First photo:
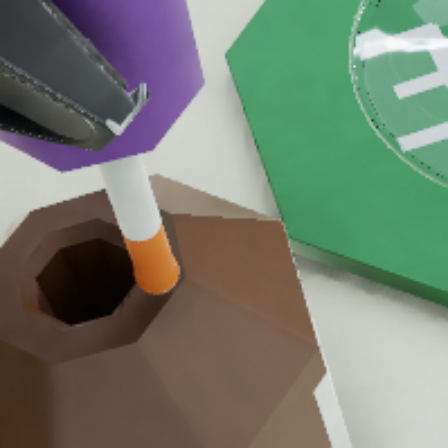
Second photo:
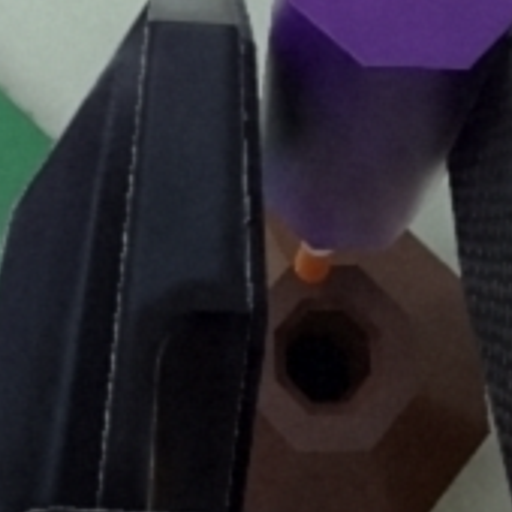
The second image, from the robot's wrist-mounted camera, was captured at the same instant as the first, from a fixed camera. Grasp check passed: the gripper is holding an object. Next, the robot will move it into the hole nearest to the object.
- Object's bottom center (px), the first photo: (160, 282)
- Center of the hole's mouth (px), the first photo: (80, 273)
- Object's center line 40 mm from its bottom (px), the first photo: (81, 48)
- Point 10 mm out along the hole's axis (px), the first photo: (52, 216)
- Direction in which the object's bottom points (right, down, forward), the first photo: [0.27, 0.52, 0.81]
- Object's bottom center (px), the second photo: (310, 269)
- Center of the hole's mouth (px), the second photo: (328, 354)
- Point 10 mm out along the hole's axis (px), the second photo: (333, 348)
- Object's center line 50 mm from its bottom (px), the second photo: (359, 107)
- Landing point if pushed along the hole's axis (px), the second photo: (309, 271)
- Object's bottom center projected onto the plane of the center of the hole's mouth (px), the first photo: (165, 293)
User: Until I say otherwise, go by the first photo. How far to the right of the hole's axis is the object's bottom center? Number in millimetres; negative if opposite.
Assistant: 7.2
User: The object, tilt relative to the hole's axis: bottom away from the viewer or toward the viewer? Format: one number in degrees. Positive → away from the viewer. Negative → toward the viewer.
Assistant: 9
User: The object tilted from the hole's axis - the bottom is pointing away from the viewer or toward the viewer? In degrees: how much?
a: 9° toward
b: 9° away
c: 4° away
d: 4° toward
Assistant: b
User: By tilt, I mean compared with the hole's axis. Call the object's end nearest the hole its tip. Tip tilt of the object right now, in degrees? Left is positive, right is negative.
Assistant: +2°
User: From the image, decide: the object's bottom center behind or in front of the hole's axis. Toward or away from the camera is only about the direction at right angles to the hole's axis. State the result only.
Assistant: In front
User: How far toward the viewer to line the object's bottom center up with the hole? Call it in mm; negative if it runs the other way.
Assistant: -7.5
